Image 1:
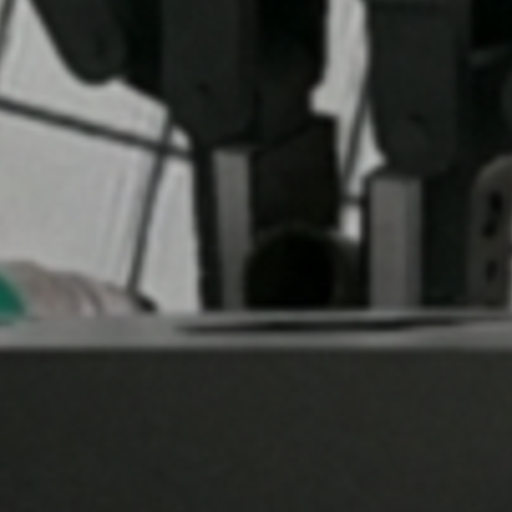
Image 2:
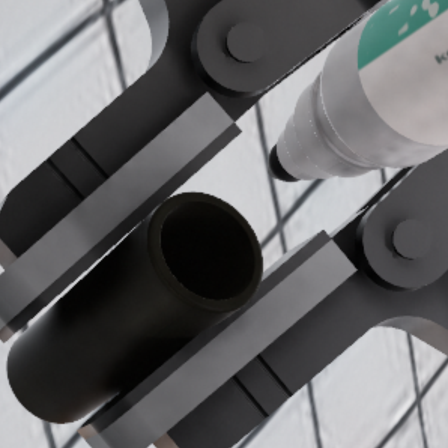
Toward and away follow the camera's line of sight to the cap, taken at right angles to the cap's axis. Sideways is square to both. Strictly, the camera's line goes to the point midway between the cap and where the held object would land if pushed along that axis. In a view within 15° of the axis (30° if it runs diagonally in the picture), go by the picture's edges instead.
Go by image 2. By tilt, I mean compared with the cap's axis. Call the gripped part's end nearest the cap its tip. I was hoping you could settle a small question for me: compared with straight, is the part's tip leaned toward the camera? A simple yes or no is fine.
No

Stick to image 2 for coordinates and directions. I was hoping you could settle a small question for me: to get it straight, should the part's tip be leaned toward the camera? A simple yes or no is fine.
Yes

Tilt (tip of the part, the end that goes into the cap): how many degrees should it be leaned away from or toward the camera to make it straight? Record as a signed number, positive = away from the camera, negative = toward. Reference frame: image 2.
-10°

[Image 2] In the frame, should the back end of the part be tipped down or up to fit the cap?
up

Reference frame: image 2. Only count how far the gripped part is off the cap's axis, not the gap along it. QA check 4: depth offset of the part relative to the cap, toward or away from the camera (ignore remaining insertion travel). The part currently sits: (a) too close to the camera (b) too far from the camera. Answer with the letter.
a

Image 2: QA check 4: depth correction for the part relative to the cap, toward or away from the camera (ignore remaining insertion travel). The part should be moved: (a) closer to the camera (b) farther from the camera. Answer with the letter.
b

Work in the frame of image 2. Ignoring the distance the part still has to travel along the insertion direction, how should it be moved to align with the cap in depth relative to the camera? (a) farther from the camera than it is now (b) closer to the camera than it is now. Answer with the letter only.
a
